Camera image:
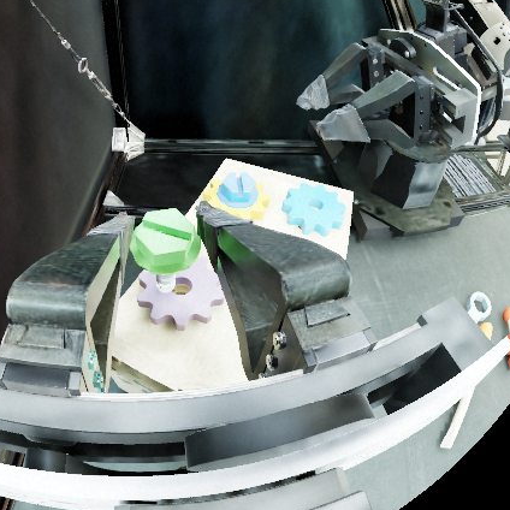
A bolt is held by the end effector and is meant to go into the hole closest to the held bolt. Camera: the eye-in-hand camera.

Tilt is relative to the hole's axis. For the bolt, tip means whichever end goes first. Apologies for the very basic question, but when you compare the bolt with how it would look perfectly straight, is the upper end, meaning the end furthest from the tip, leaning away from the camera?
No
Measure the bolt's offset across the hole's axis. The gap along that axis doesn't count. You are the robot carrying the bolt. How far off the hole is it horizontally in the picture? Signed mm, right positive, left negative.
-9.0 mm
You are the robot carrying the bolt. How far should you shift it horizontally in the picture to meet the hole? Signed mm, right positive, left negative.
+9.0 mm
